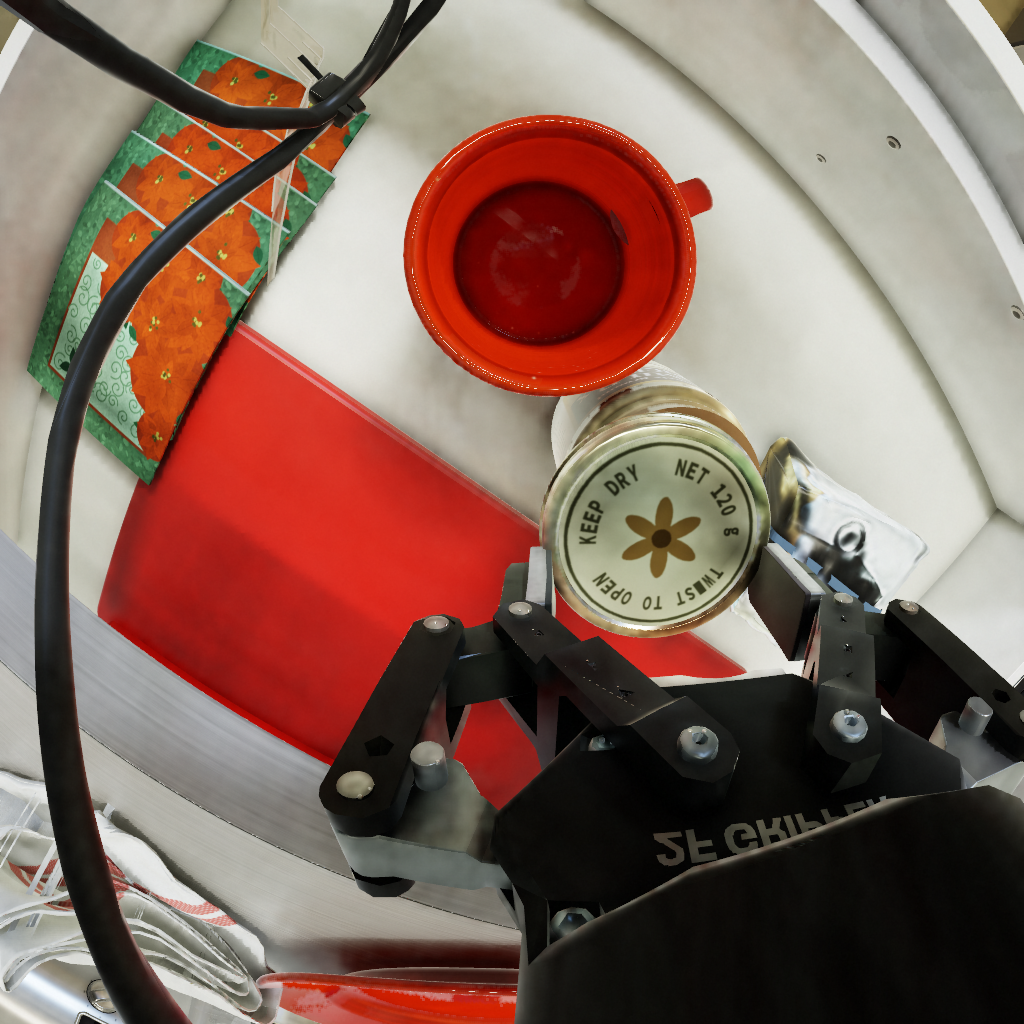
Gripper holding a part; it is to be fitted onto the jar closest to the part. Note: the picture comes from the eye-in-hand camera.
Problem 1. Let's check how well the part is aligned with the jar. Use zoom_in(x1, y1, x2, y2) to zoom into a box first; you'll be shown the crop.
zoom_in(430, 310, 860, 740)
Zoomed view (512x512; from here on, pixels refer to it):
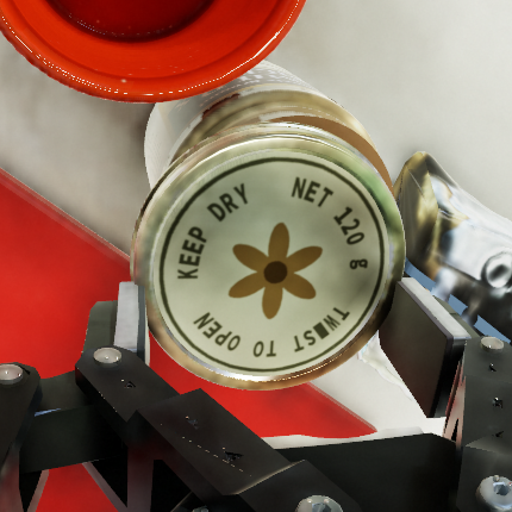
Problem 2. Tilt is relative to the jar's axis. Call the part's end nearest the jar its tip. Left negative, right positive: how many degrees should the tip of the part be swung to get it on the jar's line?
-3°
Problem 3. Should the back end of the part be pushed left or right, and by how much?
Right, 3°
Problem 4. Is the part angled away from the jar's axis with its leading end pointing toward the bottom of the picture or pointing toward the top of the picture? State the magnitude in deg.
Down, 5°
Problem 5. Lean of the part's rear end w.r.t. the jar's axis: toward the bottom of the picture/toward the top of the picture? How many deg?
Up, 5°
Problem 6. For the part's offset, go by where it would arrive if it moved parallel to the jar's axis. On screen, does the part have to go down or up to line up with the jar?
Up
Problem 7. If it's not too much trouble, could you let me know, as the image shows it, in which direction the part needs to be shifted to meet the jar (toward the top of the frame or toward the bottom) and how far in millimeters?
Toward the top of the frame, 1.8 mm
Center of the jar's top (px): [291, 228]
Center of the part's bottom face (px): [269, 260]
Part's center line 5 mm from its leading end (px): [273, 267]
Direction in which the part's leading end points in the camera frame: [0.06, -0.35, 0.94]
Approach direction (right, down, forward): [0.00, -0.43, 0.90]
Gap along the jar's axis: 16.6 mm
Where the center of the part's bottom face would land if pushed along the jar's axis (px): [255, 233]
